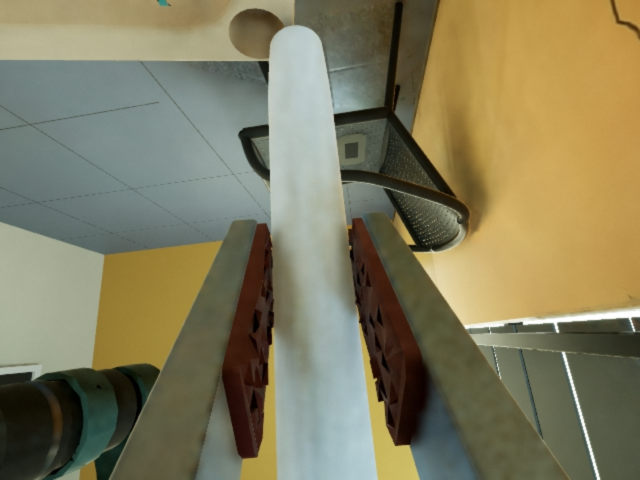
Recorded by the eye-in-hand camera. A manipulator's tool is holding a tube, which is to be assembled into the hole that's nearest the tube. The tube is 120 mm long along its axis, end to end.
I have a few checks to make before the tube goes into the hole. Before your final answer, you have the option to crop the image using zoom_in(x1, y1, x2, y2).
zoom_in(160, 0, 430, 270)
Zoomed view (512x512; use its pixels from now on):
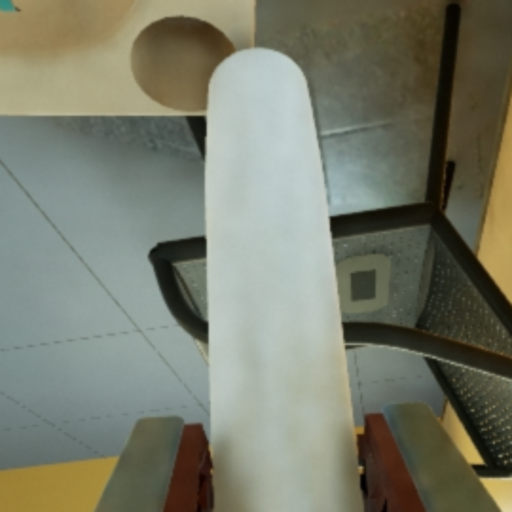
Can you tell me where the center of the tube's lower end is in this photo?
[258, 93]
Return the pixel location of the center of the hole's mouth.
[185, 67]
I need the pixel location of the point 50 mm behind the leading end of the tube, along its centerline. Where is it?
[279, 385]
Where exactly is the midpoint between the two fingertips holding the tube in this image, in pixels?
[286, 479]
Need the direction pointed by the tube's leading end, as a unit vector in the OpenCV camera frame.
[-0.08, -0.93, 0.35]
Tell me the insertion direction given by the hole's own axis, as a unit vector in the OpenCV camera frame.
[-0.08, -0.95, 0.29]
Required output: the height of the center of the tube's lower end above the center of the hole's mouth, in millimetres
4 mm
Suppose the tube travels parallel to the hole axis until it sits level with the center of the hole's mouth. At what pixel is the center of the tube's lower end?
[256, 74]
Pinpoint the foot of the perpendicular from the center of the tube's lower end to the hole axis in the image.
[186, 86]
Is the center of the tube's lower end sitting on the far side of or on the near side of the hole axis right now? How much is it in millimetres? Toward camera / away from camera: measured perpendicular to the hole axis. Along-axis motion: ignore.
Far side, 1 mm
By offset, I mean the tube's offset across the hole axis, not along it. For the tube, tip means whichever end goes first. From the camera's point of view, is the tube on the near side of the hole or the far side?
The far side.
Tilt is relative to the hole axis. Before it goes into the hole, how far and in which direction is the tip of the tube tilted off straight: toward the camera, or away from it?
4° away from the camera
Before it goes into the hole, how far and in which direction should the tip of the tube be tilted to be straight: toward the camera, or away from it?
4° toward the camera
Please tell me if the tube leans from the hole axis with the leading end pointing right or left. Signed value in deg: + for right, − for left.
0
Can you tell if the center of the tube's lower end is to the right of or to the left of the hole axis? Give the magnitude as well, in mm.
Right, 11 mm
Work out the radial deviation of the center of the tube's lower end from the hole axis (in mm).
11 mm
